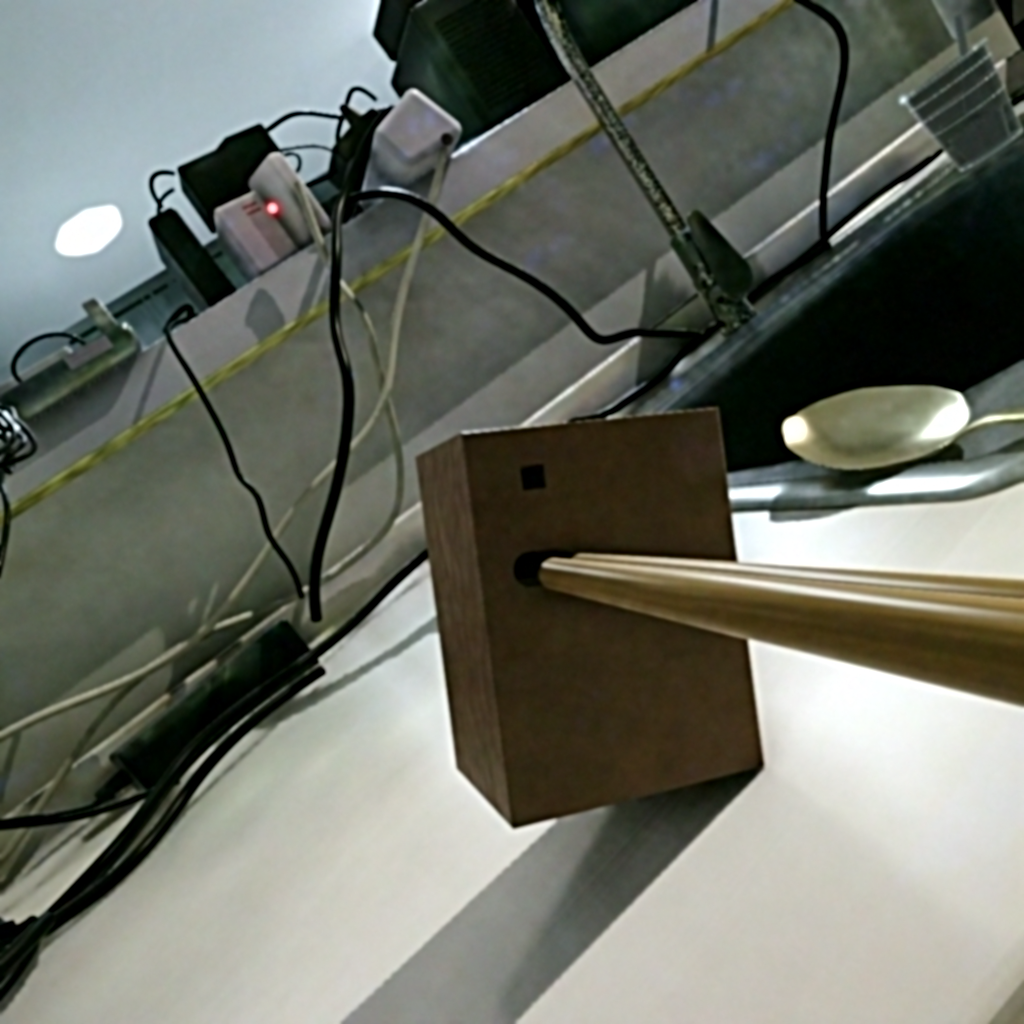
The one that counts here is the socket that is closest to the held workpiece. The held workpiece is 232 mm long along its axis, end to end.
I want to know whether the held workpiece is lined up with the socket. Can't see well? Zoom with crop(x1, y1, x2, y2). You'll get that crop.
crop(470, 490, 670, 690)
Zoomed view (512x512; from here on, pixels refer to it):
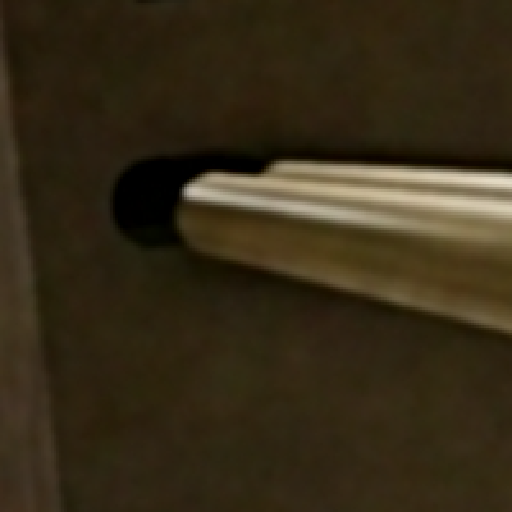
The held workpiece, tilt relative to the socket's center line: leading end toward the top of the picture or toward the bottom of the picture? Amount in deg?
1 degree up
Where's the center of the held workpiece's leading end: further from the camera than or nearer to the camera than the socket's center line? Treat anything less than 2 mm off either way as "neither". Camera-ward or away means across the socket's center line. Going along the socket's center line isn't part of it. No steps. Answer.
neither
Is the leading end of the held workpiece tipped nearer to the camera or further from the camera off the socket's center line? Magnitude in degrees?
0 degrees
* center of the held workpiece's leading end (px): [246, 207]
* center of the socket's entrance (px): [191, 197]
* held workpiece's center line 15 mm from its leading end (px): [336, 220]
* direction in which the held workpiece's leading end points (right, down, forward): [-0.30, 0.02, 0.95]
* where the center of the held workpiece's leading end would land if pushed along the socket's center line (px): [202, 204]
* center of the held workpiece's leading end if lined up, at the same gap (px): [235, 201]
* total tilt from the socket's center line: 1 degree
